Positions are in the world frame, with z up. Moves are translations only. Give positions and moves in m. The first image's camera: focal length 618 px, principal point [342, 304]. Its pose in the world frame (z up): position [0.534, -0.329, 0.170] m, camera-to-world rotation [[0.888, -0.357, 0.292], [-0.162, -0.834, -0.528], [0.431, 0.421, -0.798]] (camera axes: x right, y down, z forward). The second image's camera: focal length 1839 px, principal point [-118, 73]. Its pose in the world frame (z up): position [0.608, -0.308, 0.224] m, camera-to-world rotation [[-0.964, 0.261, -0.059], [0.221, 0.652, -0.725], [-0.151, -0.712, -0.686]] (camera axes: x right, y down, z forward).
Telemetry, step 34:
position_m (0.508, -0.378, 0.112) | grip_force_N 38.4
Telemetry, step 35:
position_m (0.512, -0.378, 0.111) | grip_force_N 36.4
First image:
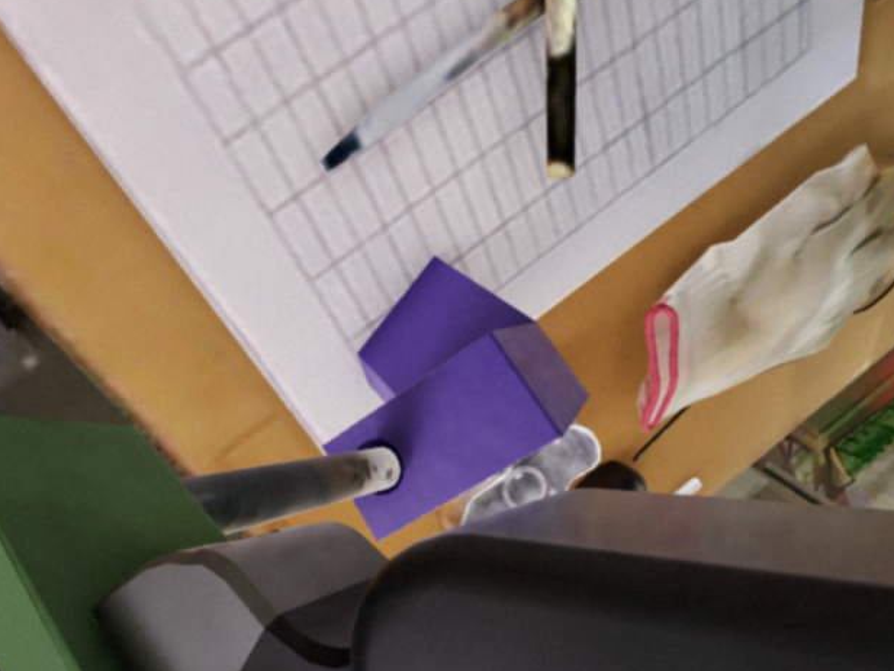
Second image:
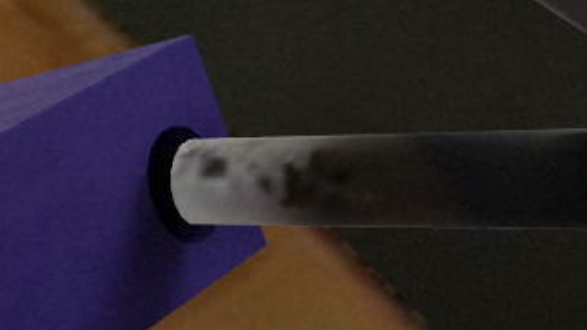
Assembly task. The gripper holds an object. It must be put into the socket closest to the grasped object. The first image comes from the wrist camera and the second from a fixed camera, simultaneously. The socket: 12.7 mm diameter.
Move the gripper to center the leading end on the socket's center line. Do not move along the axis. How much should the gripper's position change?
(-0.002, -0.001, -0.001)
